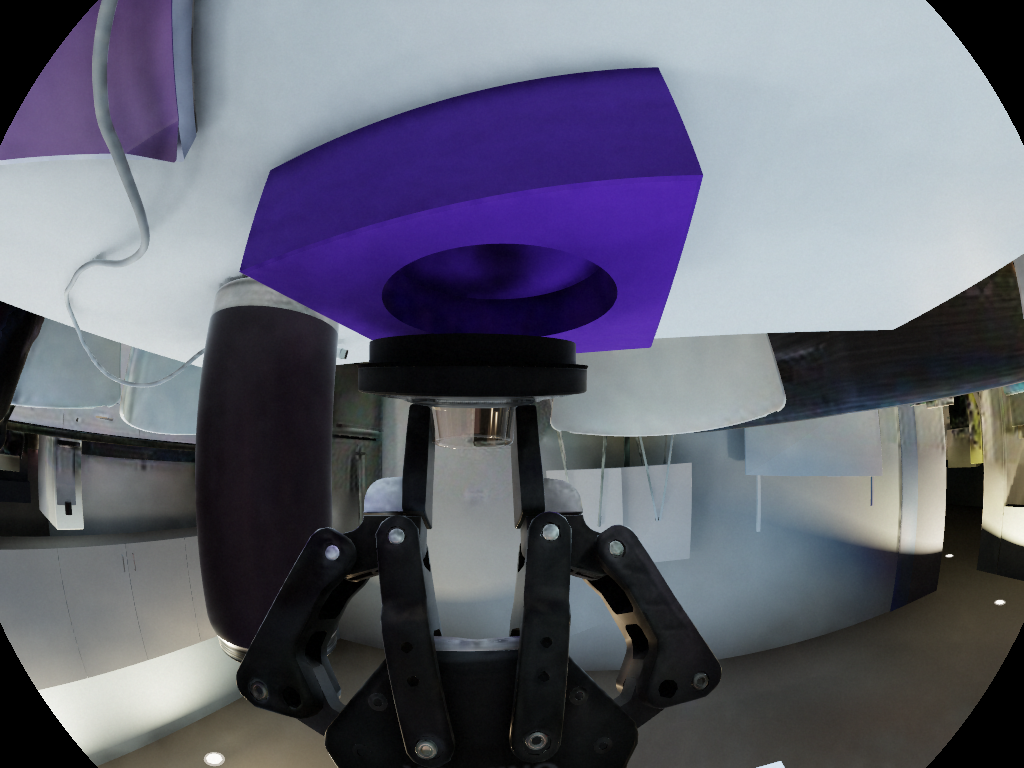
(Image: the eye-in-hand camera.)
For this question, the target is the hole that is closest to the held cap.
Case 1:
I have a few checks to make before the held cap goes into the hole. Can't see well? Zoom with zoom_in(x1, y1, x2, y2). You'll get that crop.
zoom_in(290, 50, 790, 550)
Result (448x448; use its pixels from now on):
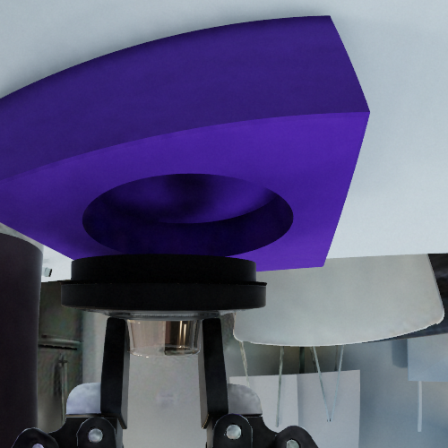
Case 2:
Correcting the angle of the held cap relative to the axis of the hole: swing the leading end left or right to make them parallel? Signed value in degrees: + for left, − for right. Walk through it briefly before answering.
Leading end at x=163, y=263
30 mm back along its center line: x=163, y=342
If it were straight, that would be at x=164, y=343
The difference has a component of 1.3 px left
At about 2.68 px/mm, that's 1.3 / 2.68 = 0.5 mm
Its rear end leans asin(0.5 / 30) = 1° that way, so its leading end points right
Final answer: 1
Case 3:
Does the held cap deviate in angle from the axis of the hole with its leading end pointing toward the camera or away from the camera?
Toward
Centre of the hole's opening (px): x=187, y=228
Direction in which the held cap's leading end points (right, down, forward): [0.01, -1.00, -0.02]
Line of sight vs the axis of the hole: 67°
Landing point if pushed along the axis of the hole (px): x=163, y=228
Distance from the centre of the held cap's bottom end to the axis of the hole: 9.4 mm
